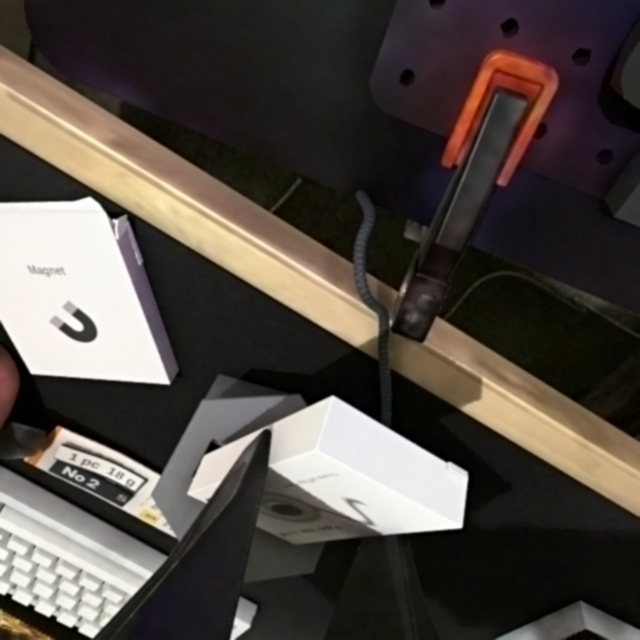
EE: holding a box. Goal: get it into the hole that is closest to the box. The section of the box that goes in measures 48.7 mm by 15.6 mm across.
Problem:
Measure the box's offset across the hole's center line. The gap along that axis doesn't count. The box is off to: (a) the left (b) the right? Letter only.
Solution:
a
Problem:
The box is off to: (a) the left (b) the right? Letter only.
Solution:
a
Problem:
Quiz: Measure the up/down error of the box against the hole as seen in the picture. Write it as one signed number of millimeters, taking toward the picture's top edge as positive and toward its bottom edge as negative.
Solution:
-5.9 mm
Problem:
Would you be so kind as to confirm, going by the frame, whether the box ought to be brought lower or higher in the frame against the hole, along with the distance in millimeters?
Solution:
Higher, 5.9 mm
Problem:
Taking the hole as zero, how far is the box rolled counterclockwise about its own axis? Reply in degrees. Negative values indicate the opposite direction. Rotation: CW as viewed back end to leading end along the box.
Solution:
2
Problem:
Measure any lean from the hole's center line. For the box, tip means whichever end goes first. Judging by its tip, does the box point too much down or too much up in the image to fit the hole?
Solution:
down
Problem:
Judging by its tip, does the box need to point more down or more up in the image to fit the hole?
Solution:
up
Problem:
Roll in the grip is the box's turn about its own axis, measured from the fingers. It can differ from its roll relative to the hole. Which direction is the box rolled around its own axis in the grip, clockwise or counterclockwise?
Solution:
counterclockwise
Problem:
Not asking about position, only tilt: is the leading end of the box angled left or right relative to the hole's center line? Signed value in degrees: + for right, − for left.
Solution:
-19
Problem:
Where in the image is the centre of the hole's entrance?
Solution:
(257, 484)
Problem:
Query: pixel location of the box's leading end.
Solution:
(250, 501)
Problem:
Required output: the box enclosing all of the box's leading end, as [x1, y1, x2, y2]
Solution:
[186, 455, 306, 545]
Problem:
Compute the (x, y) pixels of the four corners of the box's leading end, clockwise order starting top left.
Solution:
(203, 455), (306, 507), (294, 545), (186, 494)
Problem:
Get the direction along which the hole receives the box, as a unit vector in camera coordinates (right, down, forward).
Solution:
[-0.25, 0.27, 0.93]
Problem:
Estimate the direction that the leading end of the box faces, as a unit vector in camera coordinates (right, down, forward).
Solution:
[-0.55, 0.38, 0.75]
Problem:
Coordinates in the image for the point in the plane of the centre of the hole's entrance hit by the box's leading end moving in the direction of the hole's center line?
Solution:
(247, 500)
